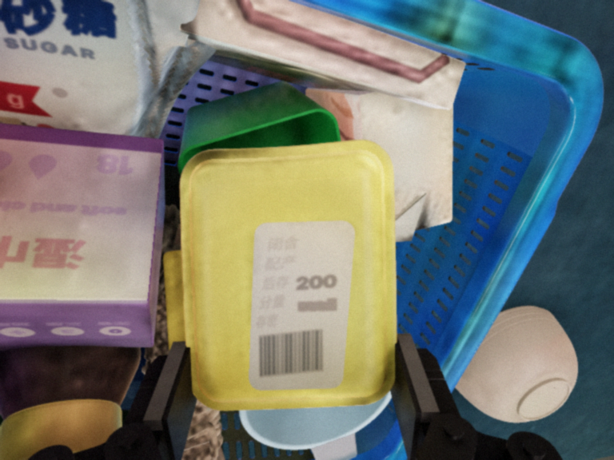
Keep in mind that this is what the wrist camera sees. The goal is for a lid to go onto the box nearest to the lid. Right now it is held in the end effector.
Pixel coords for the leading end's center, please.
[279, 276]

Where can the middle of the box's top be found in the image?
[279, 216]

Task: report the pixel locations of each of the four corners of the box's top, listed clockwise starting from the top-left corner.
[169, 151], [333, 101], [364, 265], [235, 309]

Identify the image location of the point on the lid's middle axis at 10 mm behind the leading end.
[278, 281]

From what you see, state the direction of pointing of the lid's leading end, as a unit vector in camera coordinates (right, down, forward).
[0.00, -0.07, 1.00]

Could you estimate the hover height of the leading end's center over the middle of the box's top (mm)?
45.2 mm

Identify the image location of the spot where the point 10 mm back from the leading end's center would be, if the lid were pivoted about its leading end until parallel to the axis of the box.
[285, 293]

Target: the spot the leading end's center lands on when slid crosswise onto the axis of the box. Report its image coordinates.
[305, 275]

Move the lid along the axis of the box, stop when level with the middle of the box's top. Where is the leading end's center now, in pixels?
[259, 215]

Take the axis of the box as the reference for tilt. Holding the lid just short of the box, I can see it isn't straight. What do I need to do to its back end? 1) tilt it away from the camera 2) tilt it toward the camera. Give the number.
1

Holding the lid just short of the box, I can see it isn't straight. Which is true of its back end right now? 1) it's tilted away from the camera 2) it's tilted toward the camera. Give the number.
2

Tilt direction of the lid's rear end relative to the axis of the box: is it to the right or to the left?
left

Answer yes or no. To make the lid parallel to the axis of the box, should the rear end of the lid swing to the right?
yes

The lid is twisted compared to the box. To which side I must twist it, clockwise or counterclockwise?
Counterclockwise

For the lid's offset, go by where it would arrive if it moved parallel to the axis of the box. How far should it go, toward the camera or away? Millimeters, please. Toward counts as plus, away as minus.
-3.8 mm

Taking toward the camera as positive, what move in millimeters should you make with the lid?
-3.8 mm

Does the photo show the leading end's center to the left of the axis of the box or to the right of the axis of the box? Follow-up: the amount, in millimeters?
left, 8.3 mm

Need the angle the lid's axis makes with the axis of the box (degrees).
29.8°
